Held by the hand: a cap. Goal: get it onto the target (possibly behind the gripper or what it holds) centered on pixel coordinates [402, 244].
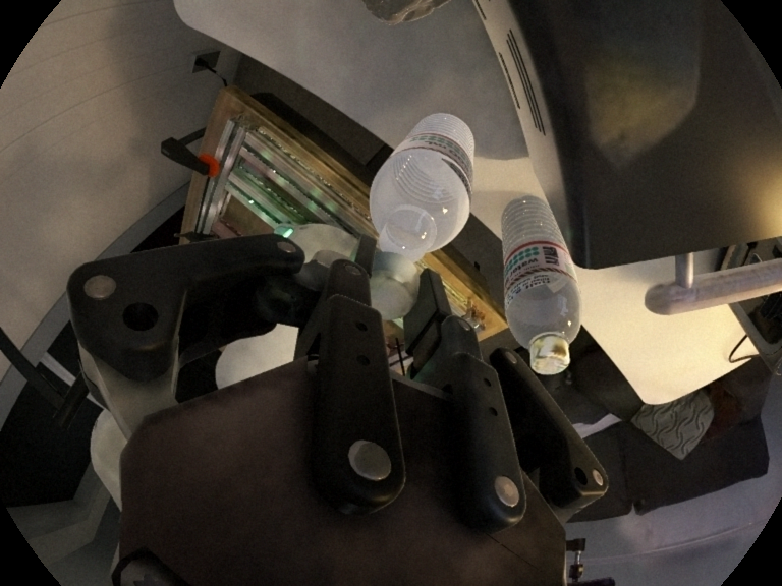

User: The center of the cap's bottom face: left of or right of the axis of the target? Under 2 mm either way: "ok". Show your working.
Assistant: Leading end at [388, 277], target at [402, 244]
Gap along the axis ≈ 23.5 mm
Pushed straight on, it lands at [400, 246]
Its miss has a component of 0.5 px left
Scale that way ≈ 2.04 px/mm
Offset = 0.5 / 2.04 = 0.2 mm
=> ok
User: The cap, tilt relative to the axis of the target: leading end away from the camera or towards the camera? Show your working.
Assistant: If it were straight, the cap would be seen about 44° from end-on
It's seen about 40° from end-on
Its back end leans 44 - 40 = 4° towards the camera, so its leading end points away from the camera
=> Away
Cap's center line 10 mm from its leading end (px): [384, 292]
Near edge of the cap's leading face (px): [397, 253]
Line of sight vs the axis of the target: 37 degrees
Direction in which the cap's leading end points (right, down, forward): [0.15, -0.66, 0.74]
